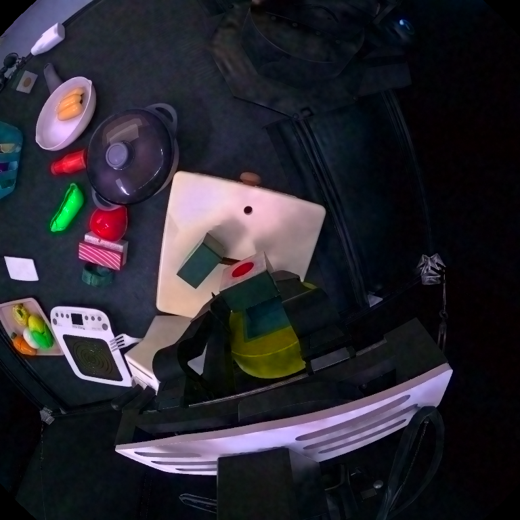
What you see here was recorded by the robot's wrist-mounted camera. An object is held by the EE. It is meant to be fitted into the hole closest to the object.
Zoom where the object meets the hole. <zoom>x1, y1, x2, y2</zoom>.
<zoom>200, 240, 310, 350</zoom>
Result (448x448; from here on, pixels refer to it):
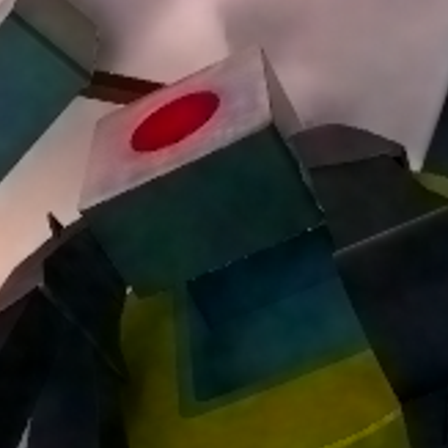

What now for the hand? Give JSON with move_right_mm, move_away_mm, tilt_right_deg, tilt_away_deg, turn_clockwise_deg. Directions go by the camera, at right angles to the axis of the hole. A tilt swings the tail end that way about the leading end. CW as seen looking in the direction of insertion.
{"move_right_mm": 2.7, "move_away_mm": -15.8, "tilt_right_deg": 4, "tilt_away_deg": 1, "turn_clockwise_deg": -4}

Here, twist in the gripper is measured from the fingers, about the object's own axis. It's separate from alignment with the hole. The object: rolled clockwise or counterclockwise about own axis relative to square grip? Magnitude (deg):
0 degrees
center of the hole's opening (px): (287, 299)
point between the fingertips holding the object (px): (202, 177)
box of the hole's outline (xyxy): [185, 206, 413, 405]
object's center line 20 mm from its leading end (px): (177, 127)
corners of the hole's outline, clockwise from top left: (185, 281), (364, 206), (413, 318), (195, 405)
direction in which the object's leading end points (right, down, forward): [0.44, 0.82, 0.38]
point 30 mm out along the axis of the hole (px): (221, 165)
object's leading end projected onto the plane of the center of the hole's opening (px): (254, 265)
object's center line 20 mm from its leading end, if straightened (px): (183, 123)
